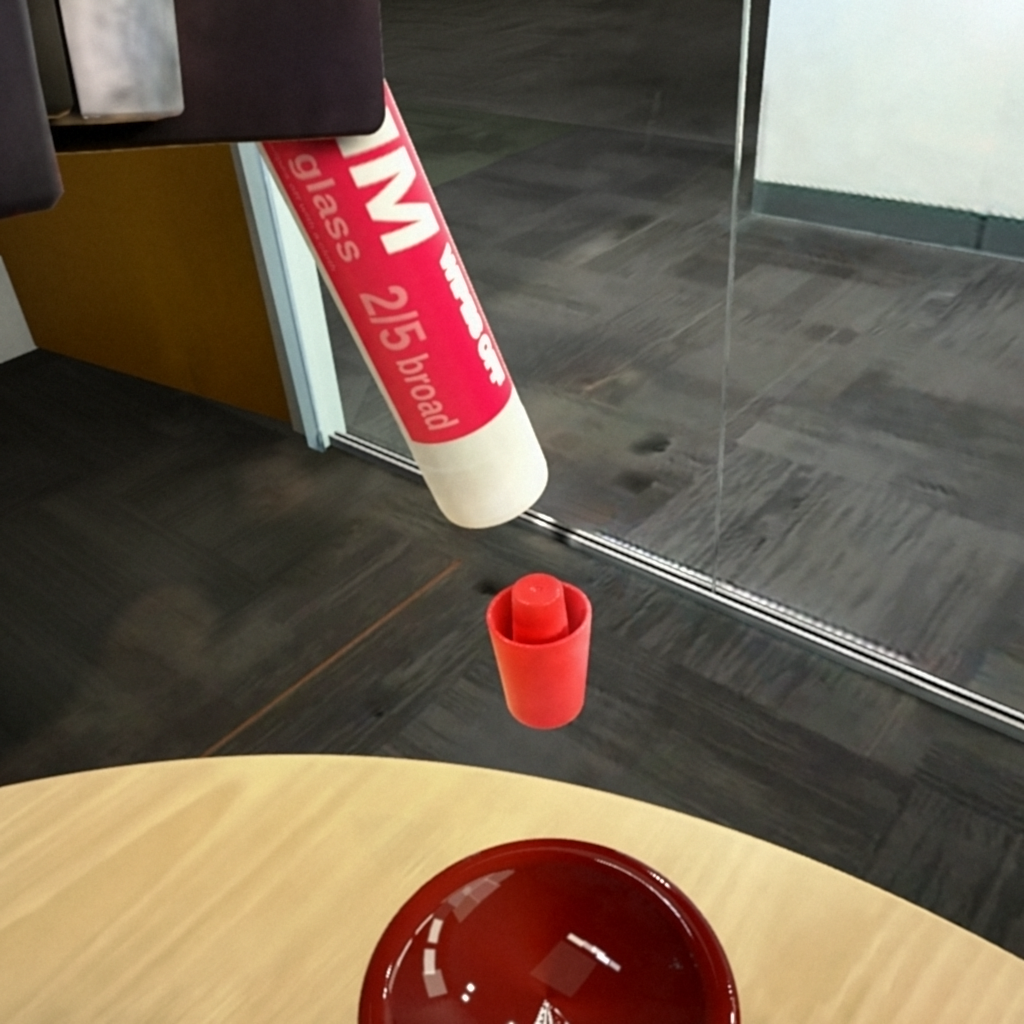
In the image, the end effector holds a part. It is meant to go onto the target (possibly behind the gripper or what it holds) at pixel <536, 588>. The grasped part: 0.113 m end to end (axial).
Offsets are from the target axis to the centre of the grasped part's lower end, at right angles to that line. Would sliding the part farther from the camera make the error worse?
No
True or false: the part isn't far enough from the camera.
True
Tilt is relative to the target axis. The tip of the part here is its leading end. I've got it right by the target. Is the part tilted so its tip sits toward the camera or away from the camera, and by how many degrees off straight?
Tip away from the camera, 7°
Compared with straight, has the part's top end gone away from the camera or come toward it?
Toward
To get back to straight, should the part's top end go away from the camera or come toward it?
Away
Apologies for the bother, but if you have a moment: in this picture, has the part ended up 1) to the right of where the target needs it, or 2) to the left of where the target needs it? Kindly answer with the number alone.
2
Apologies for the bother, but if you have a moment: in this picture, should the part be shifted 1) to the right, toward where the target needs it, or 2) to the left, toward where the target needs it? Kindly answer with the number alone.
1
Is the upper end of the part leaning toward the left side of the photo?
Yes
